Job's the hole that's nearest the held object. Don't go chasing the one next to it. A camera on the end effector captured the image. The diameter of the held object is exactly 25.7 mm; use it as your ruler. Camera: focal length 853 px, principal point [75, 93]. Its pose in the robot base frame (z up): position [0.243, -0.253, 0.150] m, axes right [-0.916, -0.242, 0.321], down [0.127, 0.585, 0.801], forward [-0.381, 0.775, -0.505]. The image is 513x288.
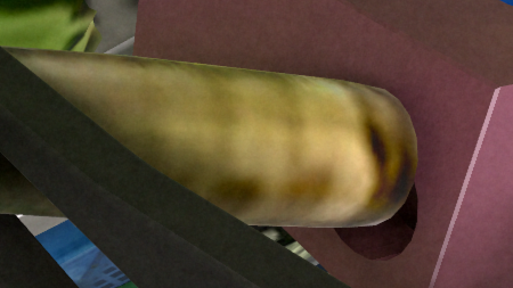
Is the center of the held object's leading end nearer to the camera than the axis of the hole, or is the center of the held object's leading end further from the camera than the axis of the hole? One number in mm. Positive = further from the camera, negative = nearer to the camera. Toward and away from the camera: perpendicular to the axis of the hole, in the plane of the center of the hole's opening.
-10.4

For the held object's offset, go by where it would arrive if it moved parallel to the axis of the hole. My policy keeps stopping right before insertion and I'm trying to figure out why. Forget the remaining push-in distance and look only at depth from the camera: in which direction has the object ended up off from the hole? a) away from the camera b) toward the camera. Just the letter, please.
b

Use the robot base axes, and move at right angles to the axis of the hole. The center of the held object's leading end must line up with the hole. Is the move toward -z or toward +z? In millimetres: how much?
+z, 1.2 mm

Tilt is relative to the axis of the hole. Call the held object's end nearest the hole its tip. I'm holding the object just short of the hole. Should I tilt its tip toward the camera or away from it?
Toward the camera.

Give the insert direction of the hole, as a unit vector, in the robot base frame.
[-1.00, 0.00, 0.00]

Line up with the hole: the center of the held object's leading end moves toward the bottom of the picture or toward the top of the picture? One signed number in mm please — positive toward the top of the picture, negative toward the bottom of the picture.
-5.7

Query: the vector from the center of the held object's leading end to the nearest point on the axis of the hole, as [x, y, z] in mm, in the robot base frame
[0.0, 11.8, 1.2]

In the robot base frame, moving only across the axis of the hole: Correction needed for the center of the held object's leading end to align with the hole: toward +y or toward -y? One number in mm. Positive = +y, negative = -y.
11.8

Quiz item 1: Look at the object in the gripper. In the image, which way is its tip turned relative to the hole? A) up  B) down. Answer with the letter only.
B

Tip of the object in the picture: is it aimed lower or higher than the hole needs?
lower

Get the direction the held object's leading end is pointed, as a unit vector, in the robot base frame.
[-0.98, 0.13, 0.16]
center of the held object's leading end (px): [373, 156]
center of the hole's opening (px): [364, 190]
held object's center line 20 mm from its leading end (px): [281, 149]
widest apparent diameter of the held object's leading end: 131 px
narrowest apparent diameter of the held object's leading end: 94 px
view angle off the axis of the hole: 50 deg
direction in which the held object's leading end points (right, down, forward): [0.92, 0.09, 0.39]
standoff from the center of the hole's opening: 4.8 mm
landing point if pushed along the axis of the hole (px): [393, 152]
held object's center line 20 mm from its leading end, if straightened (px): [281, 174]
